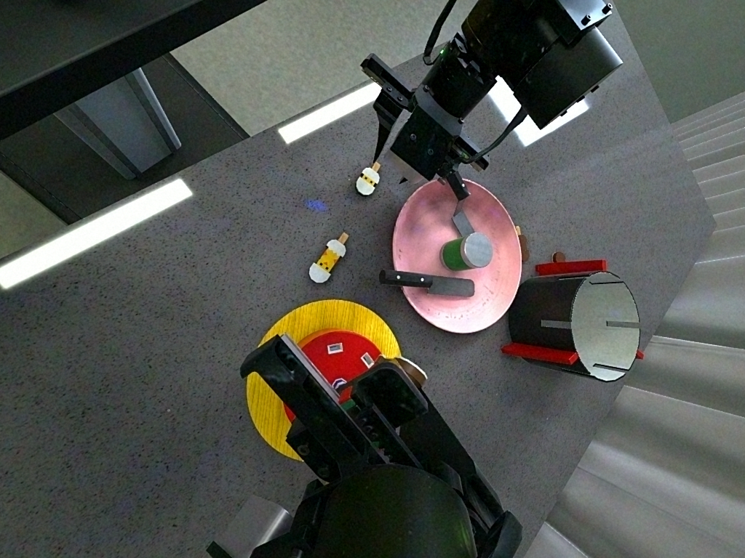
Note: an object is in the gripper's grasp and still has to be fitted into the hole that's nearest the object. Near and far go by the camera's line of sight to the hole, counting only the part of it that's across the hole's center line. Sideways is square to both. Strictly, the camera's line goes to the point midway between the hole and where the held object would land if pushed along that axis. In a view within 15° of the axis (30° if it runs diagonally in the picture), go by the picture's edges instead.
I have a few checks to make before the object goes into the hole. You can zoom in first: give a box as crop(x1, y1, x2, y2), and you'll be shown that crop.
crop(320, 310, 420, 410)
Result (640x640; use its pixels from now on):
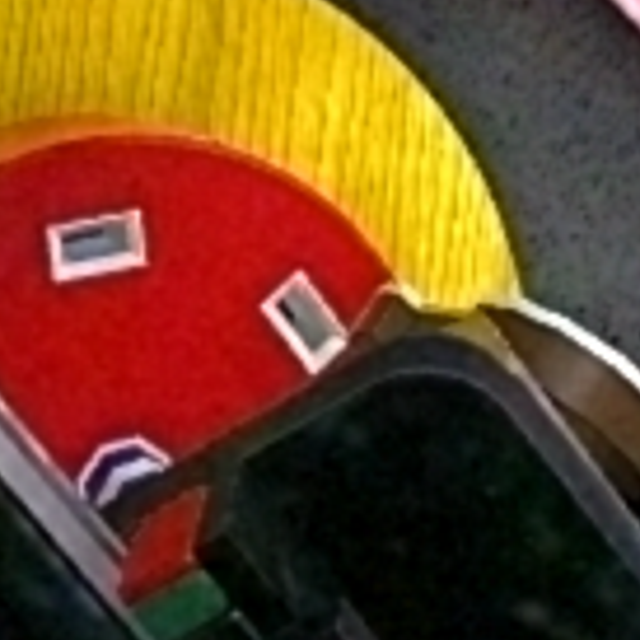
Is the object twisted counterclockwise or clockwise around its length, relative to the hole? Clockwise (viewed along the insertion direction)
counterclockwise
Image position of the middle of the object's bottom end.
[363, 353]
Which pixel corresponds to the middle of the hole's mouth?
[306, 323]
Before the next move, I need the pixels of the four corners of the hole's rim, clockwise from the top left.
[270, 306], [298, 281], [342, 339], [314, 365]
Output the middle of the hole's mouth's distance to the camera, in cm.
28.7 cm
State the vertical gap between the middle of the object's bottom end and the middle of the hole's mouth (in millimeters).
24.8
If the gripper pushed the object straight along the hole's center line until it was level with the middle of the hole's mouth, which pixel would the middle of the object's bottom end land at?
[303, 320]
